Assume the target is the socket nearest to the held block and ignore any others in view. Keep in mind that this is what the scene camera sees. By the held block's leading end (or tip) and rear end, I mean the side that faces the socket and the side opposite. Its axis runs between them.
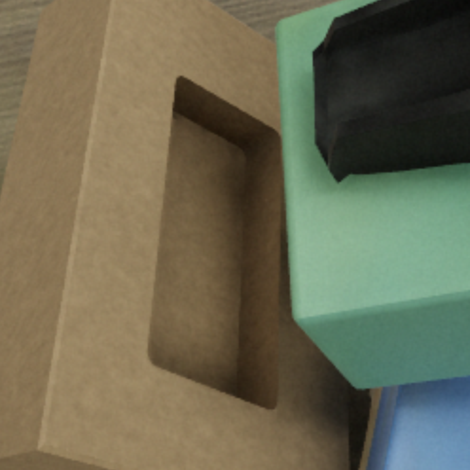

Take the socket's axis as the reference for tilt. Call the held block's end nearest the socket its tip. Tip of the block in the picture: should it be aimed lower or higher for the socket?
lower
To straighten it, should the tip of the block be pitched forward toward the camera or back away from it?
The tip should be pitched back away from the camera.
